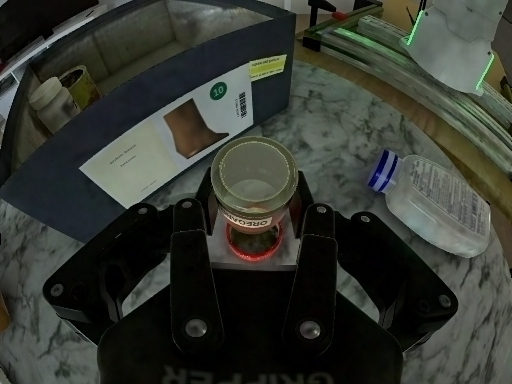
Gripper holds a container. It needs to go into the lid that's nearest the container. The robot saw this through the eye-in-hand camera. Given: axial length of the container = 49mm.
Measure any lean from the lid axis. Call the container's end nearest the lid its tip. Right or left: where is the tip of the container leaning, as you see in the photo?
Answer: left
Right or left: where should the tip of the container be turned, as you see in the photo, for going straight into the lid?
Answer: right
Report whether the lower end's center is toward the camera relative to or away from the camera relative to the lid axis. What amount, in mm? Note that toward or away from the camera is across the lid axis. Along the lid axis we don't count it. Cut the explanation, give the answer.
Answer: 7.7 mm away
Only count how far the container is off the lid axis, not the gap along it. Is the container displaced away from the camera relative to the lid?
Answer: Yes
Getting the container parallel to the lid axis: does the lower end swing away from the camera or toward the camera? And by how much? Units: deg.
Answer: 3° toward
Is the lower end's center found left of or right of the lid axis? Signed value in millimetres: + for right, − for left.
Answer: 1.1
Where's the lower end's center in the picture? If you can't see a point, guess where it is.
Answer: (252, 205)
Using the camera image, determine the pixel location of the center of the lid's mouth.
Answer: (253, 229)
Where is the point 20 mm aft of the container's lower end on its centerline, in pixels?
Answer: (253, 193)
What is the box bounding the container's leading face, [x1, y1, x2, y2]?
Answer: [222, 179, 281, 234]
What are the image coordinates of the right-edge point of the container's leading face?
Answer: (281, 202)
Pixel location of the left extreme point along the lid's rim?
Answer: (227, 233)
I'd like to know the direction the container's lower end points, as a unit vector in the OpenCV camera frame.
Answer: [-0.04, 0.42, 0.91]
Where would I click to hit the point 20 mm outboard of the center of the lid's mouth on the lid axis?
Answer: (252, 220)
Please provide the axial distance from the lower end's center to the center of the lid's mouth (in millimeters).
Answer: 28.0
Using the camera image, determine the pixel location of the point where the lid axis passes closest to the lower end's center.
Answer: (252, 216)
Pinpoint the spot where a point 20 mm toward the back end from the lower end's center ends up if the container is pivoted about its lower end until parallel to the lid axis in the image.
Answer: (250, 191)
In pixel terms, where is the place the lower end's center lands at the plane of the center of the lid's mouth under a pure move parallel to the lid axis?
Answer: (254, 220)
